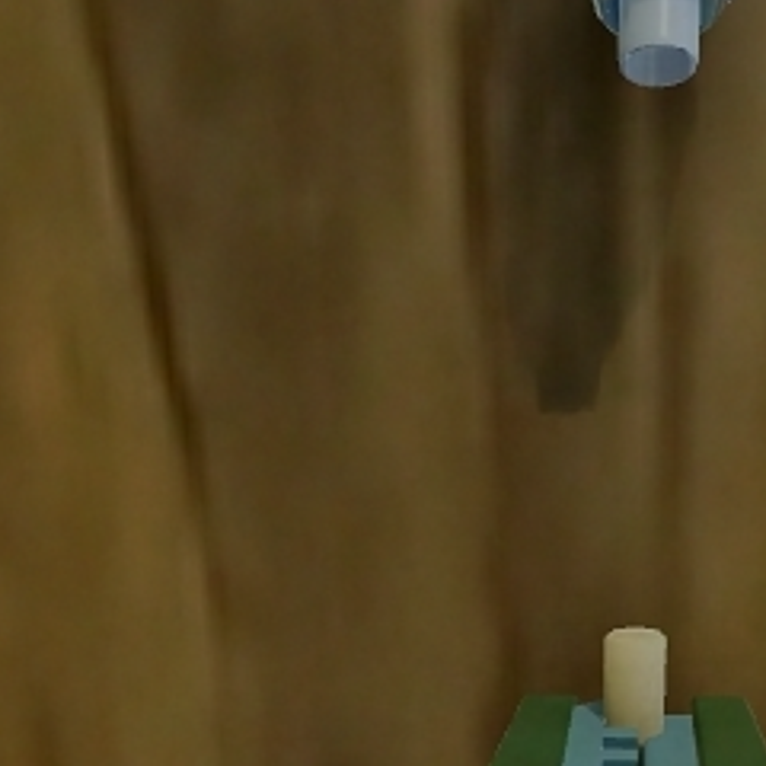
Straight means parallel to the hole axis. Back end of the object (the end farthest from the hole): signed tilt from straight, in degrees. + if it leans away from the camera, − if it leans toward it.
19°

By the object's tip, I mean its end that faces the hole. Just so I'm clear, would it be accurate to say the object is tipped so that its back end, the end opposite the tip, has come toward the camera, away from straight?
No

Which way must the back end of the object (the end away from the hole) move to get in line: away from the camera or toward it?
Toward it

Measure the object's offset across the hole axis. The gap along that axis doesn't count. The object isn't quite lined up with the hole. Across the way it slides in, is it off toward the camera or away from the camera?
away

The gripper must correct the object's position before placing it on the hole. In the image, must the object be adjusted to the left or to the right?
To the right

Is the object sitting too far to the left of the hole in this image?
Yes
